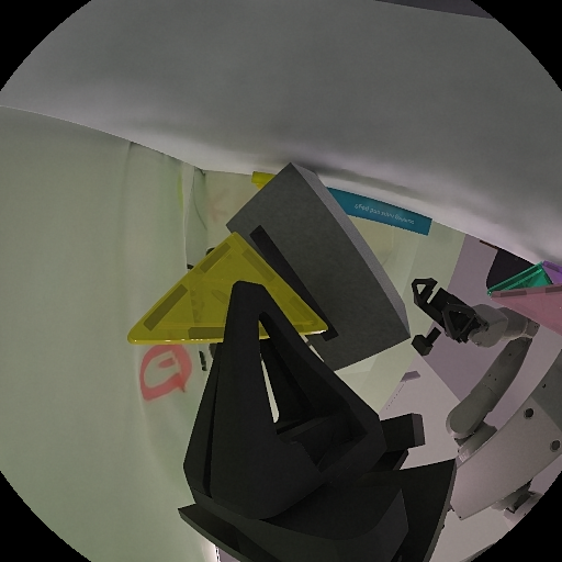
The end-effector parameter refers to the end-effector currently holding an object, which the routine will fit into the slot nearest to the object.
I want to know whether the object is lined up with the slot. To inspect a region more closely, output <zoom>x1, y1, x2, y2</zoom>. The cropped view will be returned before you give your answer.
<zoom>140, 160, 350, 370</zoom>
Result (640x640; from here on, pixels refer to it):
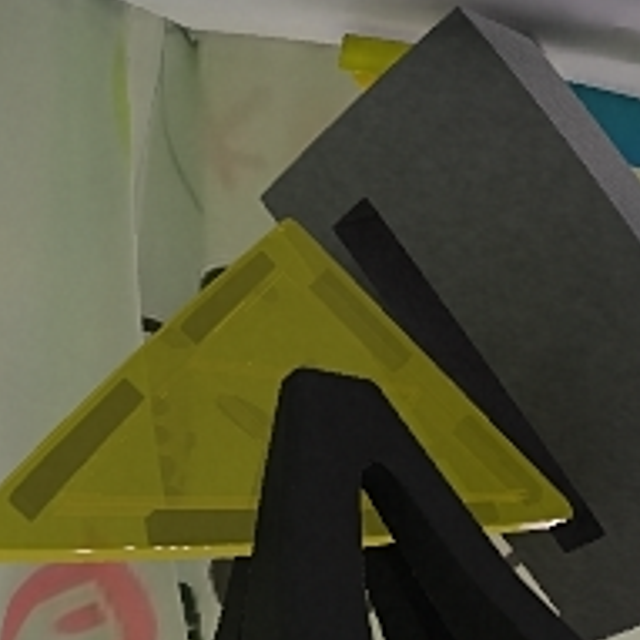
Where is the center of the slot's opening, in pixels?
(469, 380)
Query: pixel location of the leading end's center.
(431, 378)
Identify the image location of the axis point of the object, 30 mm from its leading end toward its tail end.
(370, 500)
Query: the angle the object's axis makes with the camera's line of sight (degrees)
38.3°
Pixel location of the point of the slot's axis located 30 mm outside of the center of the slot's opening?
(398, 446)
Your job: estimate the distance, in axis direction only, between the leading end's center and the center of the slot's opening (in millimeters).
9.3 mm
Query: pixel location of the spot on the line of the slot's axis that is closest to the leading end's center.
(451, 398)
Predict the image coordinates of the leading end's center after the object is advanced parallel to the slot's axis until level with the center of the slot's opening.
(451, 362)
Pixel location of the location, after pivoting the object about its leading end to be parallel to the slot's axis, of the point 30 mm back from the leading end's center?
(343, 449)
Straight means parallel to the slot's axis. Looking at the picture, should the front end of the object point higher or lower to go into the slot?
lower
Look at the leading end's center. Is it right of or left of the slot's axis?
Left
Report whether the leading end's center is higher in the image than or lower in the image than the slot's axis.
Higher
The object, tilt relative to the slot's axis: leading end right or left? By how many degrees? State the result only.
Left, 5.9°
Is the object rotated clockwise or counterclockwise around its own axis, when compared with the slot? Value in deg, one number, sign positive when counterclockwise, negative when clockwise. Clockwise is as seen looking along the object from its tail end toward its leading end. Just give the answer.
0.4
